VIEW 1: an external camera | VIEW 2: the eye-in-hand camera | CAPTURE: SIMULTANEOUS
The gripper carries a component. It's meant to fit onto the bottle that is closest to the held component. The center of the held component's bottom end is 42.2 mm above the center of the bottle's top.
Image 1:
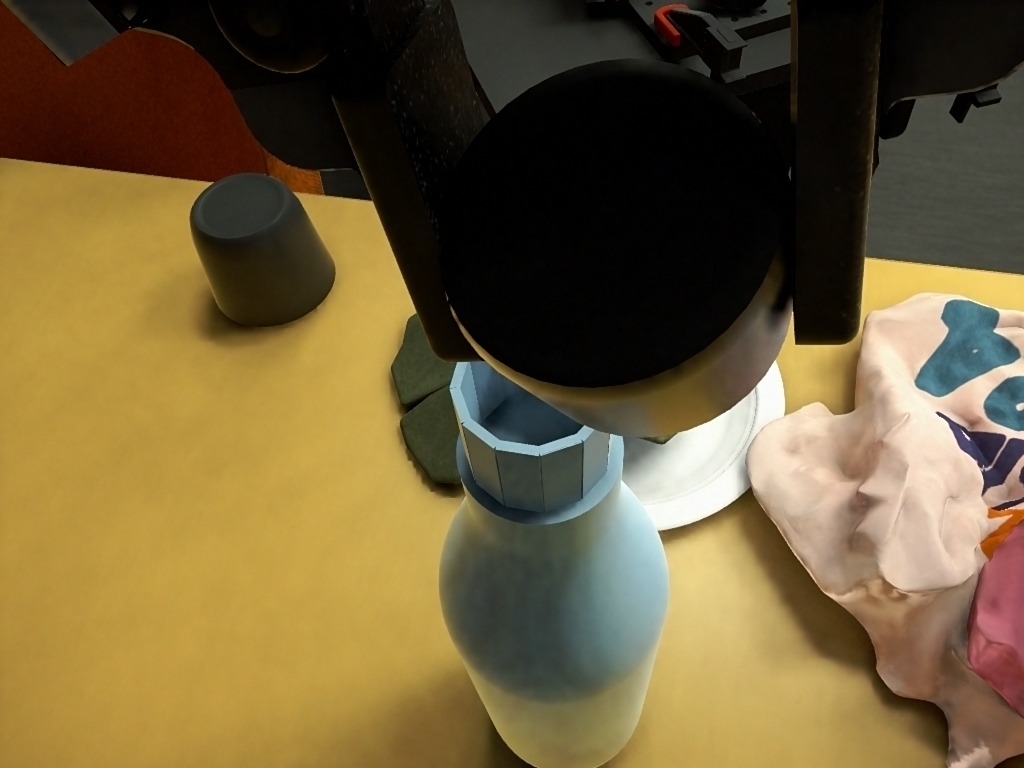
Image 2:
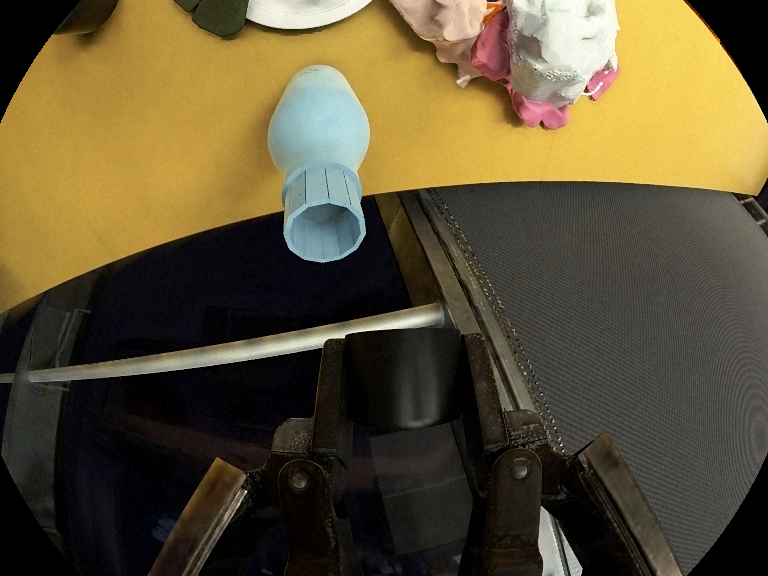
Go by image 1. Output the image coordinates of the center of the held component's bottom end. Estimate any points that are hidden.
[644, 299]
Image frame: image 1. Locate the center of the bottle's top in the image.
[533, 381]
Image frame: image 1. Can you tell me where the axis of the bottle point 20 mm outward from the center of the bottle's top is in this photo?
[527, 316]
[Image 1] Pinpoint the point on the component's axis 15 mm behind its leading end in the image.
[623, 260]
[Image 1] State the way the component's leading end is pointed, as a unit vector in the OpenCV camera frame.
[0.32, 0.19, 0.93]
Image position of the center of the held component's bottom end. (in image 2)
[402, 334]
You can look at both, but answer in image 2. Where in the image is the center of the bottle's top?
[325, 233]
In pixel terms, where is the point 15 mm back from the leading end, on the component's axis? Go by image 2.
[404, 380]
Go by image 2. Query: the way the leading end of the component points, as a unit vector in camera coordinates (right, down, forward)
[-0.04, -0.97, 0.24]
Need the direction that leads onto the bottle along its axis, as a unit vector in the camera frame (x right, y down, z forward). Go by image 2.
[-0.22, -0.77, 0.60]
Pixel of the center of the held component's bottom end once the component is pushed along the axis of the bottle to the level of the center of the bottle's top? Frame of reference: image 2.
[376, 245]
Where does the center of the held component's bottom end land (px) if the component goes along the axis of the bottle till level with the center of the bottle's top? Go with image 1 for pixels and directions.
[626, 449]
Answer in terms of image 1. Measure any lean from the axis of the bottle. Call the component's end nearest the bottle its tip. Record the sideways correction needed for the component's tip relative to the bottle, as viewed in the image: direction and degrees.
Left, 14°
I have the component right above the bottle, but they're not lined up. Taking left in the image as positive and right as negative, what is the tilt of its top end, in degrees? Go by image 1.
14°
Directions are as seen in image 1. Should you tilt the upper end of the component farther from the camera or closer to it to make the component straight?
farther
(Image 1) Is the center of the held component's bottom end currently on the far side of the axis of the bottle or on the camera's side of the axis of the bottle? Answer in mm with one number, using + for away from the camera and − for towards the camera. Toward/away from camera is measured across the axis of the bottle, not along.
-14.4
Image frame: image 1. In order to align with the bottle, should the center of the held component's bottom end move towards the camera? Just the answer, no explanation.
no
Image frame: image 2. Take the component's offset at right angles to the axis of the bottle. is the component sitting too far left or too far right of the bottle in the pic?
too far right
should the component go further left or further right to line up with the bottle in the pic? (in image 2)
further left
